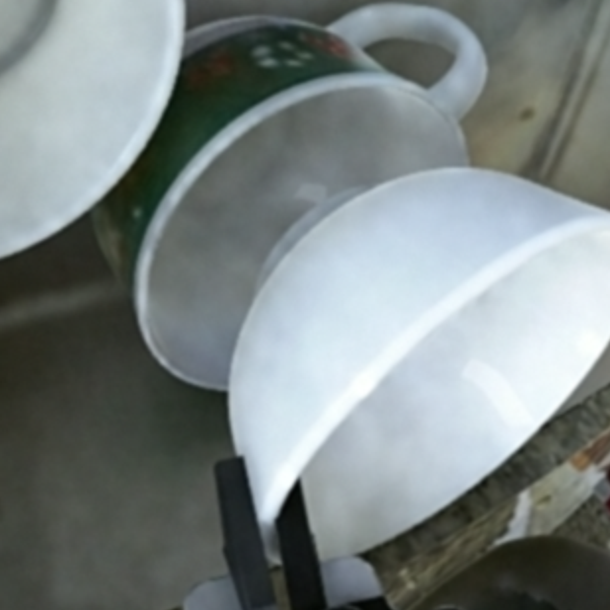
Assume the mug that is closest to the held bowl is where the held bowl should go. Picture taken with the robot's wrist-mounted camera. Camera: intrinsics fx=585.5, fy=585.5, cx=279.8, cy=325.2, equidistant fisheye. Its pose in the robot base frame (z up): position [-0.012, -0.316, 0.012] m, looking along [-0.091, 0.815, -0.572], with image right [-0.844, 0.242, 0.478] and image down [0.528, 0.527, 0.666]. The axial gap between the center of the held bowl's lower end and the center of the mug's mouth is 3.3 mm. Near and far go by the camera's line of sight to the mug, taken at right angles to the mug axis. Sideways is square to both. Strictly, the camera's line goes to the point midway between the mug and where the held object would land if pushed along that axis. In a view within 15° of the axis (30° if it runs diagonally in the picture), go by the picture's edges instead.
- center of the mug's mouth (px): [324, 258]
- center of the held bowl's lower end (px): [341, 269]
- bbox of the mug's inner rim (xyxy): [148, 87, 465, 386]
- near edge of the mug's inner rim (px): [225, 149]
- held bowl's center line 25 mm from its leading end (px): [388, 322]
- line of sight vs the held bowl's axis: 54°
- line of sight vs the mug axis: 53°
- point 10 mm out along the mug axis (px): [342, 278]
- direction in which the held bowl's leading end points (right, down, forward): [-0.49, -0.65, 0.58]
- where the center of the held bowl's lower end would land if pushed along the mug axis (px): [335, 263]
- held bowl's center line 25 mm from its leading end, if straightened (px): [388, 323]
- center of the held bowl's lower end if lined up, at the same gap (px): [330, 264]
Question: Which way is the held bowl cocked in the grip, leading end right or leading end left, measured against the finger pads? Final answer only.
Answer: left
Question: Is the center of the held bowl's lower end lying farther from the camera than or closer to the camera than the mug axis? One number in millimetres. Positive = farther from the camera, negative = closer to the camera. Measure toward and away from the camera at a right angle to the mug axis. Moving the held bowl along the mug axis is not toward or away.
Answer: 6.0
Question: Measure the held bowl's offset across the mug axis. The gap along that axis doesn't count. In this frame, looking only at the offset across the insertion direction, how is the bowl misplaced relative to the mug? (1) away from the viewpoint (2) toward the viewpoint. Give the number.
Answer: 1
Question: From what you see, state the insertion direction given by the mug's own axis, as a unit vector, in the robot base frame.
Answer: [0.00, 0.00, -1.00]
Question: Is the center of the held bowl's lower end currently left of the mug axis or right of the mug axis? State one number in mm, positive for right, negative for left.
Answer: 1.6
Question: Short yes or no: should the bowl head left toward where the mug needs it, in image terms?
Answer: Yes
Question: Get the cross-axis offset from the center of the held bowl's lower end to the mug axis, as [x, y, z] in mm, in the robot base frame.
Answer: [3.2, -5.3, 0.0]
